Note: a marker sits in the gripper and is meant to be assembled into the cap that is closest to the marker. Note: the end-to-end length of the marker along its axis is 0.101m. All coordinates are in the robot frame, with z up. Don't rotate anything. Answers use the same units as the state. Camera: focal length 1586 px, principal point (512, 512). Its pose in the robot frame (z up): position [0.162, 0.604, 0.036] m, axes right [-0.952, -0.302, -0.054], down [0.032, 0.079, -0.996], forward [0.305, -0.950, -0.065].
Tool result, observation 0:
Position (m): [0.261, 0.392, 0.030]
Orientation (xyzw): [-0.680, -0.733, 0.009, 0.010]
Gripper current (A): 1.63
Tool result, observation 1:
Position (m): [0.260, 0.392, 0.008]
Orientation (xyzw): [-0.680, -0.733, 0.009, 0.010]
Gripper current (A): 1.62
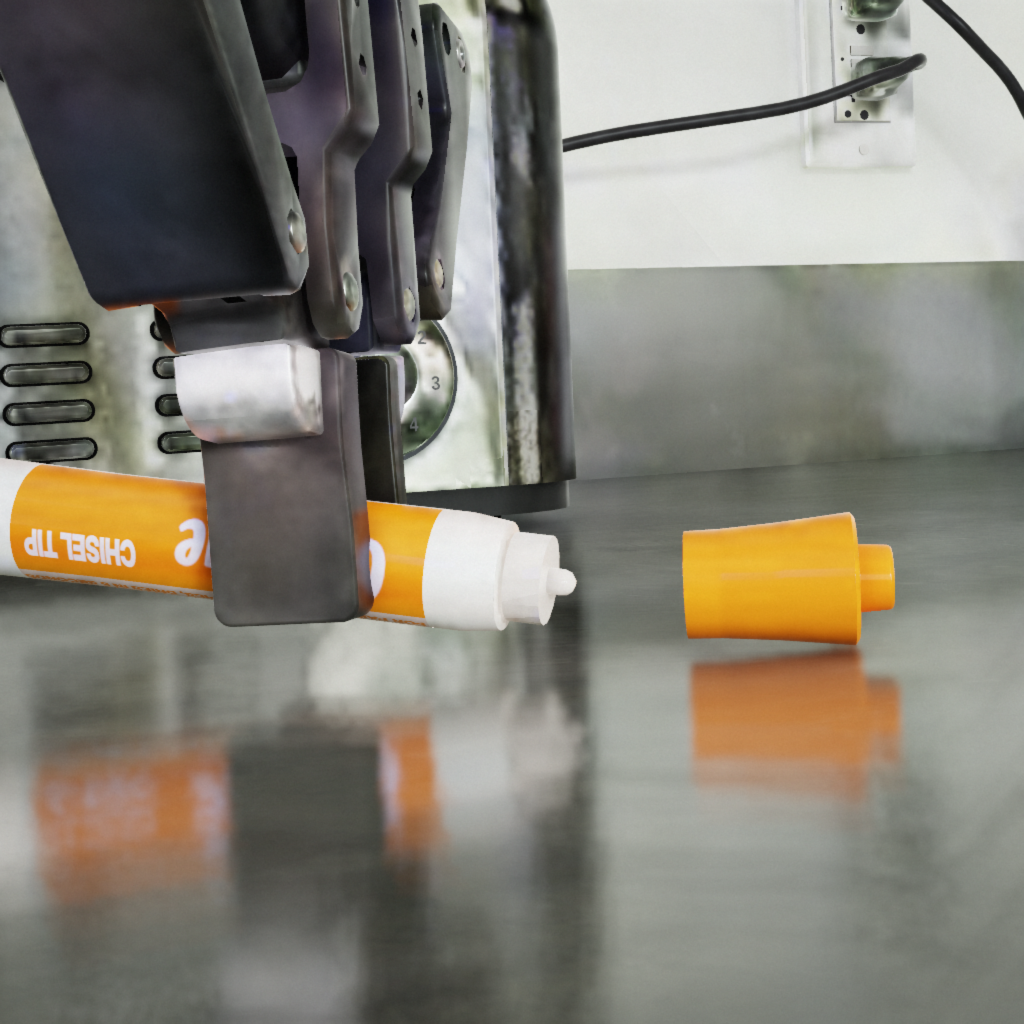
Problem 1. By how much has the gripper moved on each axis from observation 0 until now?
[-0.001, 0.000, -0.022]

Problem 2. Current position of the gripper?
[0.260, 0.392, 0.008]
